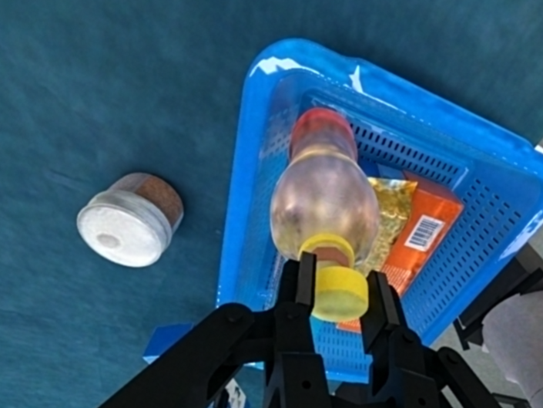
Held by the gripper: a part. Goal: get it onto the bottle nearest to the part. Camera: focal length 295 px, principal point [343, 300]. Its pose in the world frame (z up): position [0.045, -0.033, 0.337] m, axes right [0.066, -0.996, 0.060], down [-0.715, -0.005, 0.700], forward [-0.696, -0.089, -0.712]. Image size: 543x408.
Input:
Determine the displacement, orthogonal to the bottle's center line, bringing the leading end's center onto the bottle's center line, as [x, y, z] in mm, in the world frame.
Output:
[-0.9, 5.1, 0.0]

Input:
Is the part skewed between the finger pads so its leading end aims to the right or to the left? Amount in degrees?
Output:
left, 1°

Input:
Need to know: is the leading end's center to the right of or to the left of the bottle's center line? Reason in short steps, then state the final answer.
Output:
Leading end at [337, 284], bottle at [326, 276]
Gap along the axis ≈ 6.7 mm
Pushed straight on, it lands at [337, 275]
Its miss has a component of 10.2 px to the right
Scale that way ≈ 1.98 px/mm
Offset = 10.2 / 1.98 = 5.2 mm
Final answer: right

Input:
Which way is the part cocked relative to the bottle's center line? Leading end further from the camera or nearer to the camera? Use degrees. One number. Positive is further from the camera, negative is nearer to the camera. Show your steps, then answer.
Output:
Leading end at [337, 284]
10 mm back along its center line: [336, 301]
If it were straight, that would be at [338, 298]
The difference has a component of 3.4 px further from the camera
At about 1.53 px/mm, that's 3.4 / 1.53 = 2.2 mm
Its back end leans asin(2.2 / 10) = 13° that way, so its leading end points nearer to the camera
Final answer: -13

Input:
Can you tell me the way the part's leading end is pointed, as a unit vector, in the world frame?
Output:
[0.23, -0.07, -0.97]

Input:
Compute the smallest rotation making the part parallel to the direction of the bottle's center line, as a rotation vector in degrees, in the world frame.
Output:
[4, 13, 0]

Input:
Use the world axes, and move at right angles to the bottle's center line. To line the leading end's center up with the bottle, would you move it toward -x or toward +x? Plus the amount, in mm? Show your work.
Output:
Move to the right ≈ -5.1 mm, along [0.08, -1.00, 0.00]
Move further from the camera ≈ 0.5 mm, along [-1.00, -0.08, 0.00]
x: -5.1 × 0.08 + 0.5 × -1.0 = -0.9 mm
Final answer: -x, 0.9 mm

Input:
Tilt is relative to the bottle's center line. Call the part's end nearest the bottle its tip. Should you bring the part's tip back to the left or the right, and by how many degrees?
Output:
The left, 5°

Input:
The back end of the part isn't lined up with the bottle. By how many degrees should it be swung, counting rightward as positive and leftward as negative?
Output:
+5°
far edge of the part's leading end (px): [338, 300]
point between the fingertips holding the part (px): [338, 284]
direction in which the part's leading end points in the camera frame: [0.02, -0.84, 0.54]
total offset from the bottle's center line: 5.2 mm
